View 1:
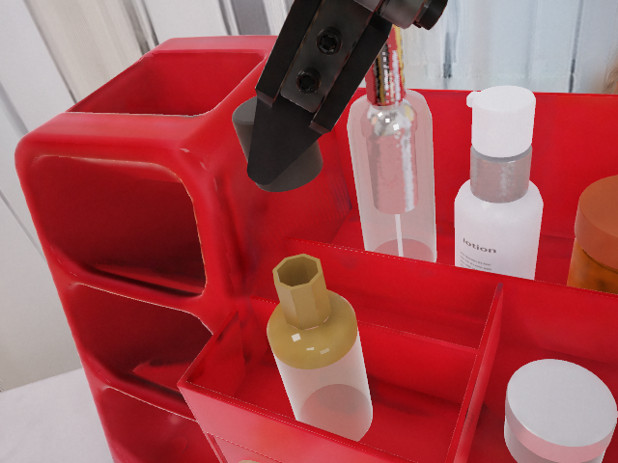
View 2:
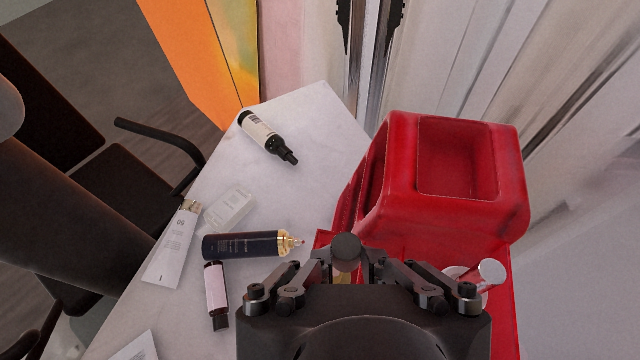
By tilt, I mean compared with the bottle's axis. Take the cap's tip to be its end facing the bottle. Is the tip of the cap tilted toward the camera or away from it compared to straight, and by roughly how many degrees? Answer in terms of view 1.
Toward the camera, 2°
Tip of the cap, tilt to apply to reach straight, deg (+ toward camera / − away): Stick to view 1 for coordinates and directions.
-2°
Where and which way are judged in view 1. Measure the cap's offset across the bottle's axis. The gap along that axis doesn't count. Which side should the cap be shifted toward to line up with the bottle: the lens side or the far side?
the lens side
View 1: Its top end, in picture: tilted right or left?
left
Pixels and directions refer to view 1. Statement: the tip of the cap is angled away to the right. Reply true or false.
true
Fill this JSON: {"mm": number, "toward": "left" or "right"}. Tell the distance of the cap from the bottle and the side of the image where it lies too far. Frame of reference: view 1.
{"mm": 5, "toward": "right"}
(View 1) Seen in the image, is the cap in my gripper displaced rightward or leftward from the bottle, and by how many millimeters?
Rightward, 5 mm
